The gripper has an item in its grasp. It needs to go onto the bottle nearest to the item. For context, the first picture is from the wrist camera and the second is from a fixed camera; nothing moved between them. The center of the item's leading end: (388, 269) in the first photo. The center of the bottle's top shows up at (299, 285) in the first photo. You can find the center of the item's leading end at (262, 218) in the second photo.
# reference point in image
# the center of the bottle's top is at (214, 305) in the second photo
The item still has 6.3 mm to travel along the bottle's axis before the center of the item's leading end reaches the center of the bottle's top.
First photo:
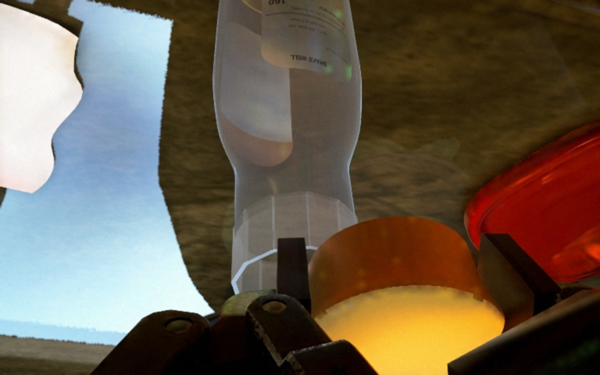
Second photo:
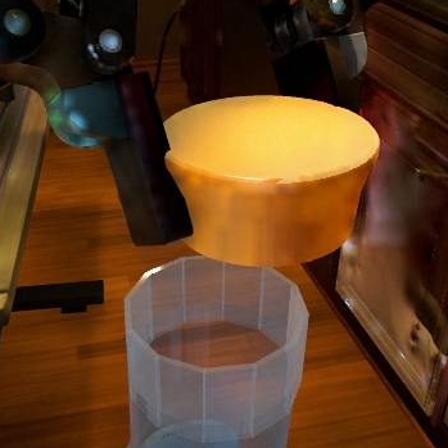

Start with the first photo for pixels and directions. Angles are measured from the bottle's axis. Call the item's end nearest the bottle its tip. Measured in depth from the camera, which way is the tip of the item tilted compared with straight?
Away from the camera
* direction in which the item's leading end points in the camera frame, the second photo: [0.02, 0.87, 0.49]

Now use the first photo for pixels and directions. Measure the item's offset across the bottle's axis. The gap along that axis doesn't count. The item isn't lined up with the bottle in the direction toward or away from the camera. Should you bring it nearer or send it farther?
Farther

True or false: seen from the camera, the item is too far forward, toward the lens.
True
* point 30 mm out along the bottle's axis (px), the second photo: (216, 186)
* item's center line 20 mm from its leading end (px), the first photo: (399, 332)

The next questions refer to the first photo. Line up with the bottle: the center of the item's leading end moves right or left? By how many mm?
left, 26.2 mm

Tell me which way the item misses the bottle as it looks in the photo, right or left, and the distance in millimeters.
Right, 26.2 millimeters
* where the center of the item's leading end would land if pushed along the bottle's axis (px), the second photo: (261, 239)
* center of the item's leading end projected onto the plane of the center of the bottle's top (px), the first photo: (385, 251)

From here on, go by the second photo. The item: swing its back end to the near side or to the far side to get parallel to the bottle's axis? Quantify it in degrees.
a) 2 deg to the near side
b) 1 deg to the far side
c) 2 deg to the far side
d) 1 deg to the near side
a

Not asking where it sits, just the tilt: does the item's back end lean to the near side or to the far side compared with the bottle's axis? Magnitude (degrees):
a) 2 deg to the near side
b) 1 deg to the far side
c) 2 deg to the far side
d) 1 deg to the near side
c

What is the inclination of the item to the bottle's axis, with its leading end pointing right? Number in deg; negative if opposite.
2

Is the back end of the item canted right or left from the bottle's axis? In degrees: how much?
left, 2 deg
